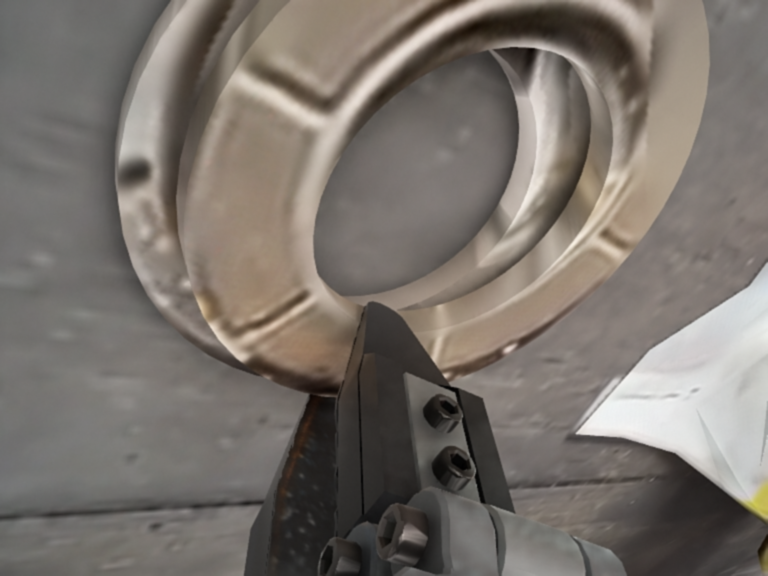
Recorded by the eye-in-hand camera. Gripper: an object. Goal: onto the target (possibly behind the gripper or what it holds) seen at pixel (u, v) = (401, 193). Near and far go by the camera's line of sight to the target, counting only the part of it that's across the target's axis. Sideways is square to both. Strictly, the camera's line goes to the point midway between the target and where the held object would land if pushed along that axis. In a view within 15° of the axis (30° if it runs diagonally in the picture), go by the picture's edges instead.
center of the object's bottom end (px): (454, 192)
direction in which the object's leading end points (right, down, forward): [-0.38, -0.64, 0.66]
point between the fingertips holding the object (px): (355, 346)

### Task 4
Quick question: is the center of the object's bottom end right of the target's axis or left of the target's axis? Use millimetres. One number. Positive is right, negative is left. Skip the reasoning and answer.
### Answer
7.6
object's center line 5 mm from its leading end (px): (466, 207)

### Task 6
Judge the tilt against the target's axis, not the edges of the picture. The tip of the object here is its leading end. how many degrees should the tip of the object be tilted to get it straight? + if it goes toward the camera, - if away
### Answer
-3°
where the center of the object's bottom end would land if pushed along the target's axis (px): (441, 179)
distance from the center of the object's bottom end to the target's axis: 8.7 mm
